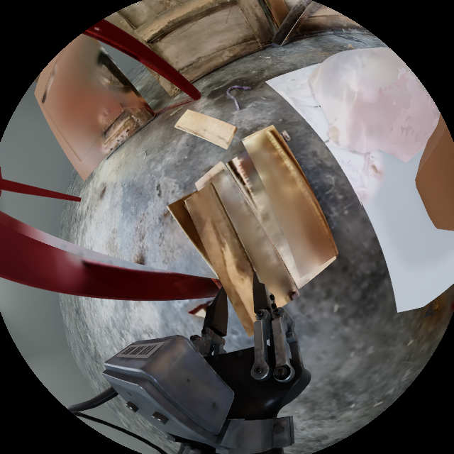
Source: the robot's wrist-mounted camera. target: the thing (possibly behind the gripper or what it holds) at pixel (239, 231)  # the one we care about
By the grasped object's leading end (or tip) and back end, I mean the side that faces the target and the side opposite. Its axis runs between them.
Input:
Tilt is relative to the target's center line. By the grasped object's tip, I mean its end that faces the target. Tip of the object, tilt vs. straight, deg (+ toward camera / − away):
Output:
-4°
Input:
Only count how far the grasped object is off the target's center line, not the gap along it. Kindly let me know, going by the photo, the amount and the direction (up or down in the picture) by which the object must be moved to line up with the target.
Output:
Up, 32 mm
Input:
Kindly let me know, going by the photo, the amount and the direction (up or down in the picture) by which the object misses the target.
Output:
Down, 32 mm
